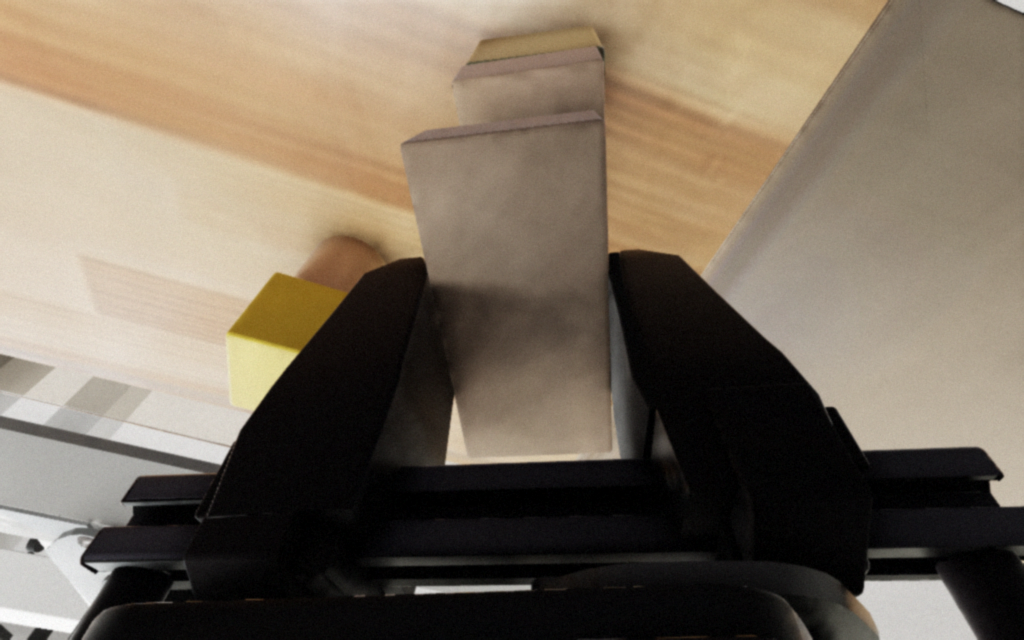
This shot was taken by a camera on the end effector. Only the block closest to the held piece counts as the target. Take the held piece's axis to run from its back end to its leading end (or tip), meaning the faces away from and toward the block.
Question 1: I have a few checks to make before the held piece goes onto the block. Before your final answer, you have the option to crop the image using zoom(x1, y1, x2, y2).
zoom(250, 0, 790, 540)
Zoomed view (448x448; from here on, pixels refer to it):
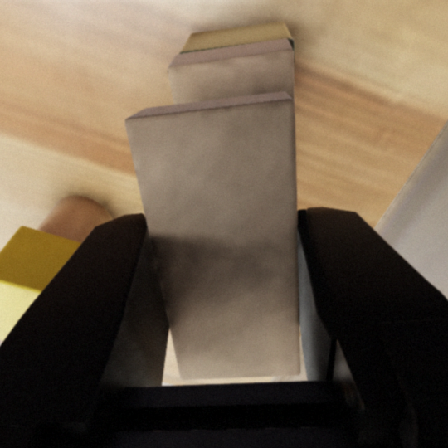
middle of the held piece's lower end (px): [229, 237]
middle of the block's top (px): [235, 123]
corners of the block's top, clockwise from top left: [164, 66], [295, 47], [296, 172], [188, 183]
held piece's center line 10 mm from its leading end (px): [227, 256]
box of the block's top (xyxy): [164, 47, 296, 183]
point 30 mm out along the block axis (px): [233, 179]
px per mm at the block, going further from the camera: 4.0
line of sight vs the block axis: 19 degrees
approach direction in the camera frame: [0.05, -0.63, 0.77]
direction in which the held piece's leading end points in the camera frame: [0.07, -0.48, 0.88]
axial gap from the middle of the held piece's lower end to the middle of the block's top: 24 mm
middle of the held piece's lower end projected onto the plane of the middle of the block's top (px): [231, 188]
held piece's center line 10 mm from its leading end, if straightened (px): [227, 264]
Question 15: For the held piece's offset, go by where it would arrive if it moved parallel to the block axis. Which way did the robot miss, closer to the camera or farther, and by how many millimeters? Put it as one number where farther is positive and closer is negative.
+18 mm
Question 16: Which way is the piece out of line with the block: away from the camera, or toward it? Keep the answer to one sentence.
It is out of line away from the camera.
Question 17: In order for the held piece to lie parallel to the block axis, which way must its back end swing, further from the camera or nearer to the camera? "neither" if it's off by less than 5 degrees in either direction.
further
